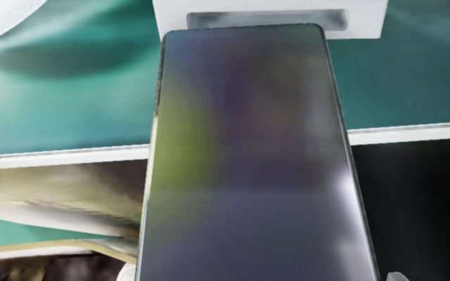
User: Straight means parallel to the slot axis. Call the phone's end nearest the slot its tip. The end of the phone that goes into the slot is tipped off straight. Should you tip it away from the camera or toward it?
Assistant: away
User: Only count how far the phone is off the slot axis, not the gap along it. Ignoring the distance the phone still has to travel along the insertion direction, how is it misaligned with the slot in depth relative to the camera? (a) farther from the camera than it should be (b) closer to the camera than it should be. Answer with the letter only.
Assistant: a
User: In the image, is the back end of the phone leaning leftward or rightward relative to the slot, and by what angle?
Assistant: Rightward, 5°
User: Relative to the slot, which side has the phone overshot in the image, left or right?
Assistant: Left
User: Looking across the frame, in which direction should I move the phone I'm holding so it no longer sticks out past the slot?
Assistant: To the right.
